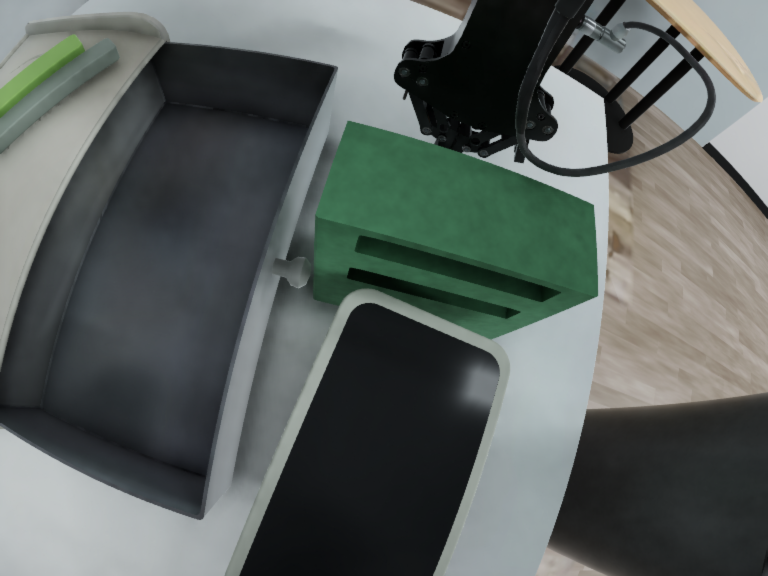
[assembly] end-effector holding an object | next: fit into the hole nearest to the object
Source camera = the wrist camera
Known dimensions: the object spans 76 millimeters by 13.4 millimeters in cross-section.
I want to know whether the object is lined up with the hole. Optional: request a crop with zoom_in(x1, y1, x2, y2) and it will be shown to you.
zoom_in(230, 136, 670, 576)
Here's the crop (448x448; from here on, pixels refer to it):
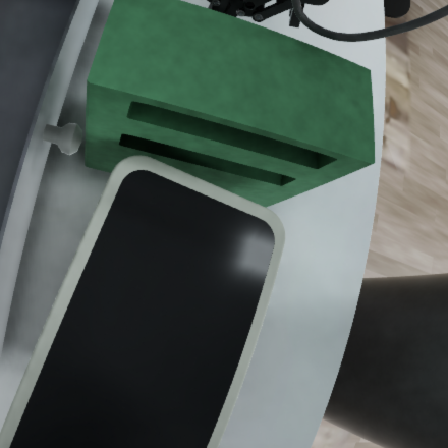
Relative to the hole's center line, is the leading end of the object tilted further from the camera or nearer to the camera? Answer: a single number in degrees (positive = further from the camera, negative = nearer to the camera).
8
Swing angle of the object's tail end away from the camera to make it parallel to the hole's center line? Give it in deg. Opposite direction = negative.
8
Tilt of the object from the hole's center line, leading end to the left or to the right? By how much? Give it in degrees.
Right, 8°
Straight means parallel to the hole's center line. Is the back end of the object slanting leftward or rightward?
It slants leftward.
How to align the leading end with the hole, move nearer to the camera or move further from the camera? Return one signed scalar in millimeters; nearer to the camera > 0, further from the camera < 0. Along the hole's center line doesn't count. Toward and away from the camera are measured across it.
0.3
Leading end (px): [206, 188]
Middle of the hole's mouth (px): [209, 162]
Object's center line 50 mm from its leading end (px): [165, 303]
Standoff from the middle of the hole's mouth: 11.3 mm
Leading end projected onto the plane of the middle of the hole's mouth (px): [210, 162]
